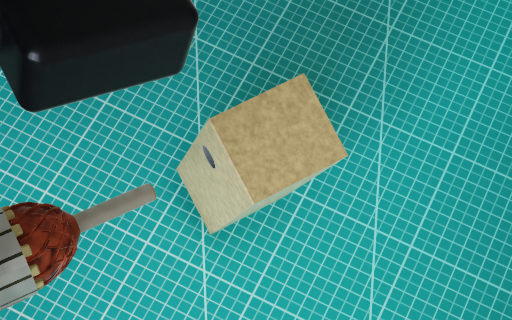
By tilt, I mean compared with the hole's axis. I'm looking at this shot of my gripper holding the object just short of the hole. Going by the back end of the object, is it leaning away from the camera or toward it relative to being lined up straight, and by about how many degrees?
Toward the camera, 3°
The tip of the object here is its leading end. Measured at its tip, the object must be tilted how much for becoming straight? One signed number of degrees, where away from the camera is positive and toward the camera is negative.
-3°
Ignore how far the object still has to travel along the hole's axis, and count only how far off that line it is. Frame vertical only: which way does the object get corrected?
Toward the top
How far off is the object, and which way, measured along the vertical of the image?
1.9 mm toward the bottom
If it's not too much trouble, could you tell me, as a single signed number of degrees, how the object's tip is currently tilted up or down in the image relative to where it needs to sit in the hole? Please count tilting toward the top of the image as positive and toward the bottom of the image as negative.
-3°
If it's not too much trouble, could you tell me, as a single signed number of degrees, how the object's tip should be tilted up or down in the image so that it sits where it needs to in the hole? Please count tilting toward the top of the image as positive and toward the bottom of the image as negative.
+3°
